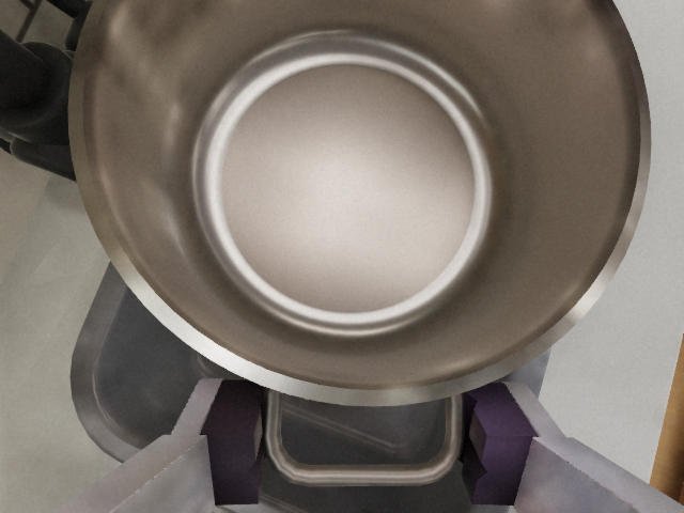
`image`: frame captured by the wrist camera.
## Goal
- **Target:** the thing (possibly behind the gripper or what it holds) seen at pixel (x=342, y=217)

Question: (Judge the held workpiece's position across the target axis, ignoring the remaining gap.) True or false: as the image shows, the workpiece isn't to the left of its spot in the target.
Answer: True

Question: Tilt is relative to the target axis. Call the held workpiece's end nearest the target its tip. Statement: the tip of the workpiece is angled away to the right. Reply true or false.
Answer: false

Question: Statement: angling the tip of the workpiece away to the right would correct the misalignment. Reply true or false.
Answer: true

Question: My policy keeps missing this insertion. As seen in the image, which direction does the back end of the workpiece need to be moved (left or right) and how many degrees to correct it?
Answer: Left, 9 degrees

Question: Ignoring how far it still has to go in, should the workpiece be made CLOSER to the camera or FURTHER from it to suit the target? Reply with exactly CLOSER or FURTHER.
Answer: CLOSER

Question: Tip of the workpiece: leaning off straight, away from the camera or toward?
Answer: Away

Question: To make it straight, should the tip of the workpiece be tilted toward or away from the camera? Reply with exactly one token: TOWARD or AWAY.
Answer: TOWARD
